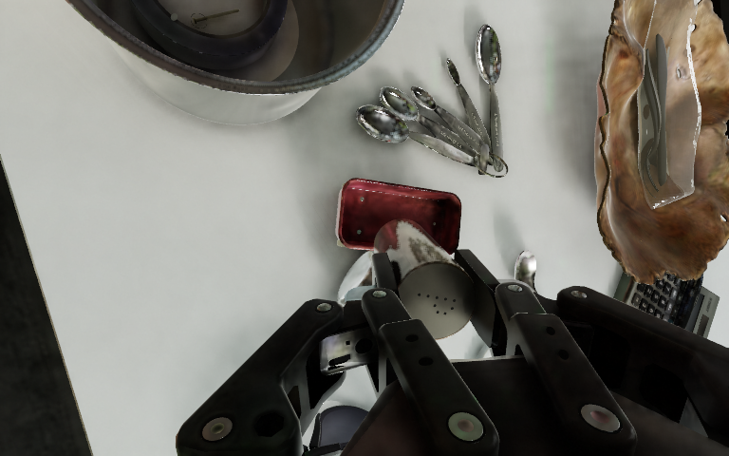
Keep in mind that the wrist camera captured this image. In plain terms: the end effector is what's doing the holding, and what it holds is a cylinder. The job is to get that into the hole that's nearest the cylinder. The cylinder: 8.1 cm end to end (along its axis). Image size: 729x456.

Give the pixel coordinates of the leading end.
(400, 245)

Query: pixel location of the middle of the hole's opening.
(405, 219)

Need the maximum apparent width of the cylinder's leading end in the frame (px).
55 px

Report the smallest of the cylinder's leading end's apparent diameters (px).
52 px

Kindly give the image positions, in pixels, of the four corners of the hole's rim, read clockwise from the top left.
(346, 178), (461, 196), (456, 254), (340, 245)

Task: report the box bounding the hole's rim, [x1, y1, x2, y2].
[340, 178, 461, 254]

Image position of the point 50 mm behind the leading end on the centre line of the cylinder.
(418, 274)

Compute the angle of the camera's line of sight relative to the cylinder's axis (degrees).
18°

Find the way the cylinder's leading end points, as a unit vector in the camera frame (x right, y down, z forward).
[-0.07, -0.22, 0.97]

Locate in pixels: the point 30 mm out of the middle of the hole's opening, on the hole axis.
(428, 218)

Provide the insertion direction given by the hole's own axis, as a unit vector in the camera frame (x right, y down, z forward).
[-0.39, -0.01, 0.92]

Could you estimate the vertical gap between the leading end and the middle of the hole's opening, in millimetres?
38 mm

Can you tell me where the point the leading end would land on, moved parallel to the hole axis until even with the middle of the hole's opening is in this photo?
(374, 242)

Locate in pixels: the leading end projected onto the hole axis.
(434, 218)

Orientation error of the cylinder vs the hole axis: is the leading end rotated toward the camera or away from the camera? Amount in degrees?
Away, 18°

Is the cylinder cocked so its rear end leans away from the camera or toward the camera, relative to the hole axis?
Toward

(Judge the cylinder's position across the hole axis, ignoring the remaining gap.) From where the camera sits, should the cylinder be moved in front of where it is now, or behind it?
behind

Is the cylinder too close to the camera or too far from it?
Too close

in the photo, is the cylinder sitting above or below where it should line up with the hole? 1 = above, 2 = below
2

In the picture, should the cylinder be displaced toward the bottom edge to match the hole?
No

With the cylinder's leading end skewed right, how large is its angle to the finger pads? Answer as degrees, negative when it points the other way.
-1
